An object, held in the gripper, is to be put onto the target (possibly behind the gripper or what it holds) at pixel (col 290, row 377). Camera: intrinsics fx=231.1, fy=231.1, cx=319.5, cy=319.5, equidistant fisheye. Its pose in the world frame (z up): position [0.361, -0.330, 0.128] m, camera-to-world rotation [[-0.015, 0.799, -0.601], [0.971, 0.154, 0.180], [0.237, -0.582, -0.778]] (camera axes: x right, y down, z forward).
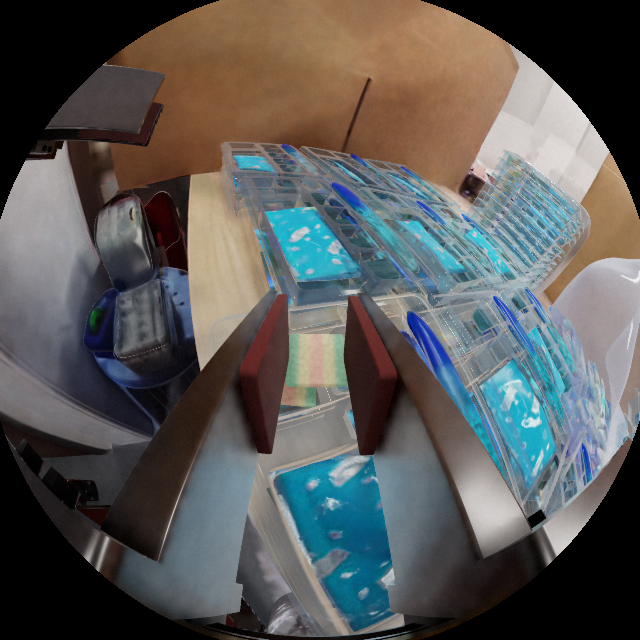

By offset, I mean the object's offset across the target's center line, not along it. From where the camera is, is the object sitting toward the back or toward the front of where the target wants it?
back

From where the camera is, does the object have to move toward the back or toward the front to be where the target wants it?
front

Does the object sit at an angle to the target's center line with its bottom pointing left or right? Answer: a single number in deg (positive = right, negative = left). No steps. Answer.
13.0

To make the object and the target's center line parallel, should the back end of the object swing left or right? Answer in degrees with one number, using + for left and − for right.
-13.0

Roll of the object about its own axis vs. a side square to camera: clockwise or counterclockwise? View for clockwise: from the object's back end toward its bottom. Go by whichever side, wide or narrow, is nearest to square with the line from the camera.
counterclockwise

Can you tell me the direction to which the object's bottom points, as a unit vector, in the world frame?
[0.11, 0.20, -0.97]

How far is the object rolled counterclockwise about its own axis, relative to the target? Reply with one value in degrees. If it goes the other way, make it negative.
1.2

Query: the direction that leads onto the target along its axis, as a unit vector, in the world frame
[0.00, 0.00, -1.00]

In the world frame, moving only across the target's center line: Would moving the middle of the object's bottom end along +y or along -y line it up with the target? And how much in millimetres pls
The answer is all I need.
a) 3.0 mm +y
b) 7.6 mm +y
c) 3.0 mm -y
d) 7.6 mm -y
d

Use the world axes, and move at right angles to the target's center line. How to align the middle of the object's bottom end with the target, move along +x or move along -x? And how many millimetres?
+x, 2.9 mm

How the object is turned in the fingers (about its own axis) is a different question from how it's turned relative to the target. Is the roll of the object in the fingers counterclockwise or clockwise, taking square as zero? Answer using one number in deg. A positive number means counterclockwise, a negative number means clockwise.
1.4

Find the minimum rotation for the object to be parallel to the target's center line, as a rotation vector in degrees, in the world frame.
[-12, 6, 0]

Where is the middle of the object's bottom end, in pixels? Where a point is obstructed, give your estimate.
(316, 361)

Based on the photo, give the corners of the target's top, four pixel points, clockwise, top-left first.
(267, 349), (317, 356), (316, 406), (260, 400)

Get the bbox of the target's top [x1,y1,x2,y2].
[260, 349, 317, 406]

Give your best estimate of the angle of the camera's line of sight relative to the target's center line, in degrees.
23.1°

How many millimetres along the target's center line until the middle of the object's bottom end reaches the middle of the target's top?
10.6 mm

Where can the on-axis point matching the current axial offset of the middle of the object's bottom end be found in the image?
(294, 365)

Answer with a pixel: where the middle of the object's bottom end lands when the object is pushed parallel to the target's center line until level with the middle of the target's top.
(310, 372)
